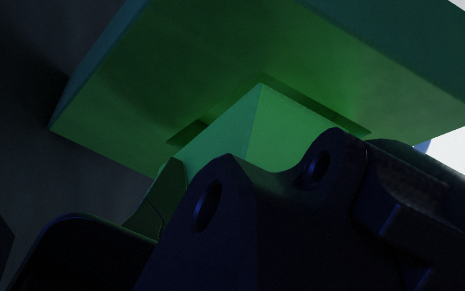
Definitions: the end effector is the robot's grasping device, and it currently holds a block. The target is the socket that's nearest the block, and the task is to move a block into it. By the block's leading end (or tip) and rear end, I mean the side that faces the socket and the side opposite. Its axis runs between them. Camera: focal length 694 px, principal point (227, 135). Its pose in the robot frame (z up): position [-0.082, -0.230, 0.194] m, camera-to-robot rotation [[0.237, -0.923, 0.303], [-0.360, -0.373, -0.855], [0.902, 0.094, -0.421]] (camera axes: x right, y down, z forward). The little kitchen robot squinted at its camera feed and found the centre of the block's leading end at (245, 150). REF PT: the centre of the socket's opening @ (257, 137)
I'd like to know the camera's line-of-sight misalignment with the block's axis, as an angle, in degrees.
58

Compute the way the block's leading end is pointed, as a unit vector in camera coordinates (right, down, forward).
[0.21, -0.81, 0.55]

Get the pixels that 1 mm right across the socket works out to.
3.4

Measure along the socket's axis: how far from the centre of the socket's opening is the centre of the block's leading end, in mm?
5 mm

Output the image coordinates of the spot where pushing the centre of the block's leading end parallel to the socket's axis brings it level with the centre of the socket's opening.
(250, 135)

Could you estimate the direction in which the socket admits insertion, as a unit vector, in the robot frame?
[0.99, -0.14, 0.00]

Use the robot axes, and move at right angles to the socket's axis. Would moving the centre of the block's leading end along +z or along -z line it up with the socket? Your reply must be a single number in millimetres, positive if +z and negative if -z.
2

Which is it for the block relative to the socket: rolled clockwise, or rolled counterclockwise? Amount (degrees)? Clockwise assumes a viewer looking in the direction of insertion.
1° clockwise

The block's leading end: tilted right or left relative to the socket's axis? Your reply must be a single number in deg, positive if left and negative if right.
4

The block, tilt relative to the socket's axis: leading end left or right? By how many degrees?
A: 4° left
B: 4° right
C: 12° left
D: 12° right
A

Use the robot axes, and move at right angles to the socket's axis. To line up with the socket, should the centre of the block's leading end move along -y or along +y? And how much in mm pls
1 mm -y

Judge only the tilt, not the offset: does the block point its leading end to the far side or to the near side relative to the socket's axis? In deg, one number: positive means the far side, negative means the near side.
8

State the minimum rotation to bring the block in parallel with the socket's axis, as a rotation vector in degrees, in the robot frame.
[-1, -7, 6]

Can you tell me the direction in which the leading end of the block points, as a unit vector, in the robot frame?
[0.96, -0.24, -0.12]
